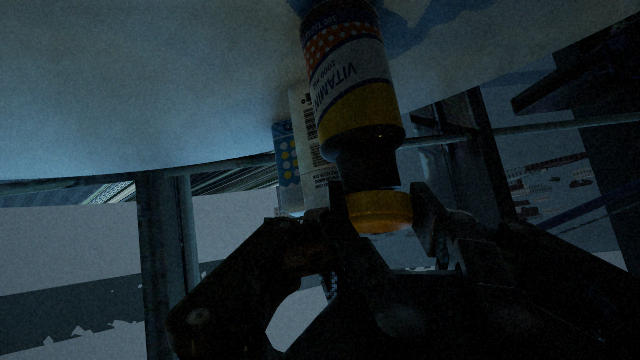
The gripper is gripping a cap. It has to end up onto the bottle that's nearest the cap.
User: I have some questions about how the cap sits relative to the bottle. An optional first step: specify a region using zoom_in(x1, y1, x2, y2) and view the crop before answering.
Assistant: zoom_in(310, 140, 430, 260)
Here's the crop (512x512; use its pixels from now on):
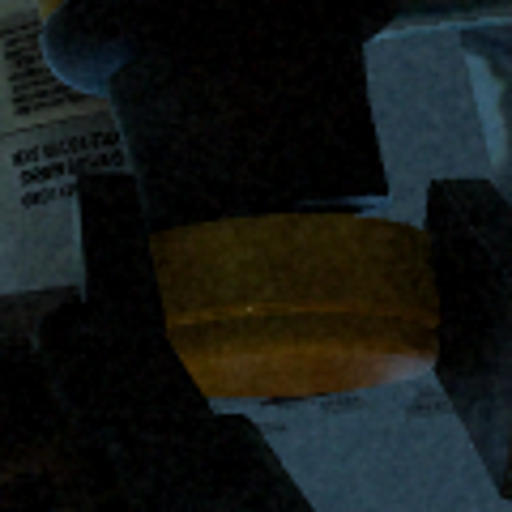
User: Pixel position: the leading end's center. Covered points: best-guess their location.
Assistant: [268, 256]
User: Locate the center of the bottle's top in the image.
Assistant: [265, 227]
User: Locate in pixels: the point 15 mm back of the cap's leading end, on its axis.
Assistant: [278, 375]
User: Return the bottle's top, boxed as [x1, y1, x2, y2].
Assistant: [141, 197, 392, 253]
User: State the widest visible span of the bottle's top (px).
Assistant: 255 px
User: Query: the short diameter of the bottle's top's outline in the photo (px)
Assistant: 31 px
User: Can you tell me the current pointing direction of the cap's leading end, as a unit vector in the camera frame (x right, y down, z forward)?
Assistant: [-0.03, -0.96, 0.29]
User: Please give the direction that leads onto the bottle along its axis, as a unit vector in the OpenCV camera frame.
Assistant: [-0.16, -0.97, 0.19]
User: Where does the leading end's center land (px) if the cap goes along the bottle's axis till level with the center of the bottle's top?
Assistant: [263, 227]
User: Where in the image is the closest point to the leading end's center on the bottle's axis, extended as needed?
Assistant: [271, 255]
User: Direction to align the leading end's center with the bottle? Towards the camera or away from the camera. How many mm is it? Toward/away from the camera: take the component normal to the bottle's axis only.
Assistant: Can't tell exactly from this view: somewhere between 3 mm towards and 15 mm away. I'd look again from closer, or from another side.
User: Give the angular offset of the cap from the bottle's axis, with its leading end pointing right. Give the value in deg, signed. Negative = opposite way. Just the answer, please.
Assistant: 6.5
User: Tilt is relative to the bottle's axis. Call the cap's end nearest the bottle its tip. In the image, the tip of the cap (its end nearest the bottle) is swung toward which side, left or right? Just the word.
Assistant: right
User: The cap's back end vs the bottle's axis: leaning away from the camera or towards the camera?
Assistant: towards
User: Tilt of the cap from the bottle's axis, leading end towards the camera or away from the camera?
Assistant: away
